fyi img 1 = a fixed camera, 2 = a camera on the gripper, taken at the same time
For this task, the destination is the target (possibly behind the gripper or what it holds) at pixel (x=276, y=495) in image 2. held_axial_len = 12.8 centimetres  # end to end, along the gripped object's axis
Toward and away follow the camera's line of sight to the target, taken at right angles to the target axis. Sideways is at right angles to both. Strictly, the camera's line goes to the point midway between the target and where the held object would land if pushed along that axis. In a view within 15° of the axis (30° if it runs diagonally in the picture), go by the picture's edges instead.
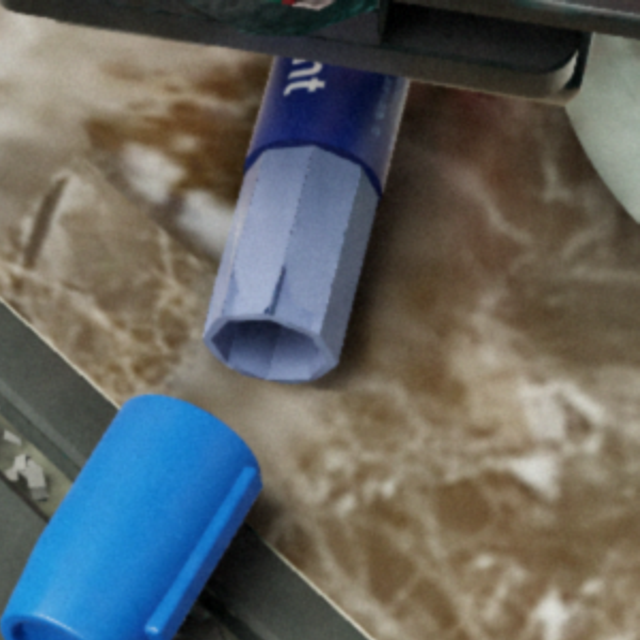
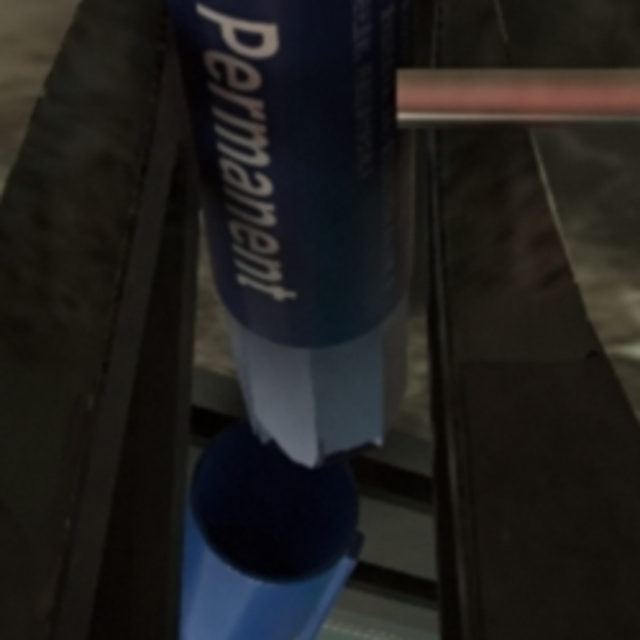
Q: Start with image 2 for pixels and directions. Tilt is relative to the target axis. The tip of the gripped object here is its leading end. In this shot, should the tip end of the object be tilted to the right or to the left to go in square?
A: It should be tilted to the left.
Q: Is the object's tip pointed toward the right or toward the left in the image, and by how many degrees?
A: Toward the right, 12°
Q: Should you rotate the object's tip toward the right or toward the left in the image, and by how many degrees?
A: Toward the left, 12°
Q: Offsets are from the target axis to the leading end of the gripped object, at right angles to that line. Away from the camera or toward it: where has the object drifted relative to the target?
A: Away from it
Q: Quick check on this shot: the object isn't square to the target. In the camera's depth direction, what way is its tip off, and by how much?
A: Away from the camera, 8°
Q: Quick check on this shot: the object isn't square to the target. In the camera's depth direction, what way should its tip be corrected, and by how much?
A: Toward the camera, 8°
